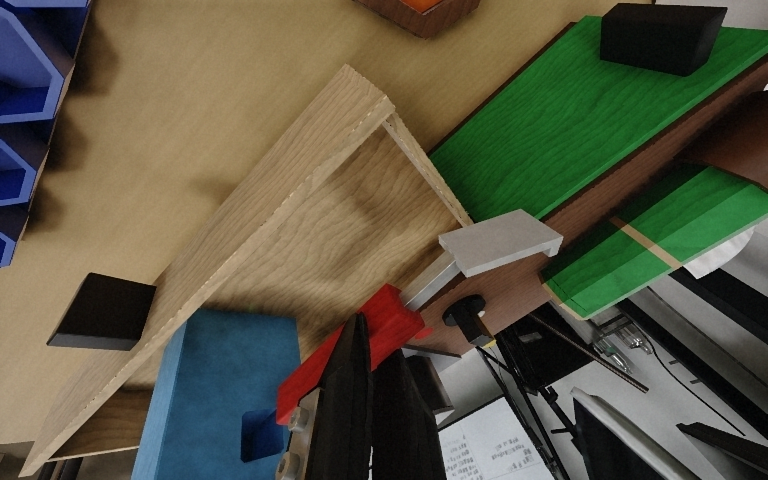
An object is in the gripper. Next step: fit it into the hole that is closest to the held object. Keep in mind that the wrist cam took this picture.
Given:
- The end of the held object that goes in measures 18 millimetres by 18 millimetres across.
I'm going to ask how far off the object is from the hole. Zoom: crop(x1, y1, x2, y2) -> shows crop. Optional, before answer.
crop(190, 330, 340, 480)
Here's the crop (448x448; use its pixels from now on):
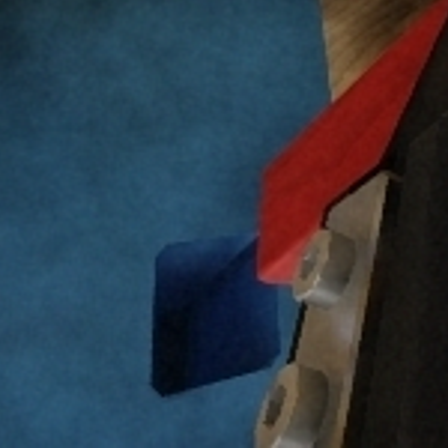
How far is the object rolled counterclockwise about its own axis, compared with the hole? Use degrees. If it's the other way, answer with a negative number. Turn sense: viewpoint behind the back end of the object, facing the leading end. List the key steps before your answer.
Across its leading end, its midline runs from [304, 289] to [306, 172]
Matched to the hole, that would run from [312, 288] to [298, 172]
So it's rolled about 9° clockwise
Final answer: -9
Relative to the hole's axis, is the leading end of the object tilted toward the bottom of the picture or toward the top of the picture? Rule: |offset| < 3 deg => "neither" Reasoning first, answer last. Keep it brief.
Leading end at [305, 227]
10 mm back along its center line: [340, 195]
If it were straight, that would be at [336, 199]
The difference has a component of 5.7 px toward the top of the picture
At about 6.48 px/mm, that's 5.7 / 6.48 = 0.9 mm
Its back end leans asin(0.9 / 10) = 5° that way, so its leading end points toward the bottom of the picture
Final answer: down
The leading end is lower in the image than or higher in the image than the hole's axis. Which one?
higher
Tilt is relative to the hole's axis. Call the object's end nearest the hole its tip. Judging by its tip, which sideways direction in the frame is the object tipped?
Left
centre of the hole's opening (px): [218, 305]
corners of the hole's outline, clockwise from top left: [155, 245], [273, 229], [281, 365], [150, 400]
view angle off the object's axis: 40 deg
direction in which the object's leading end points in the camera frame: [-0.67, 0.69, 0.26]
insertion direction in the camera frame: [-0.64, 0.69, 0.35]
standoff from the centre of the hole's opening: 23.8 mm
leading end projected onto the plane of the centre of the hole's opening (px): [237, 287]
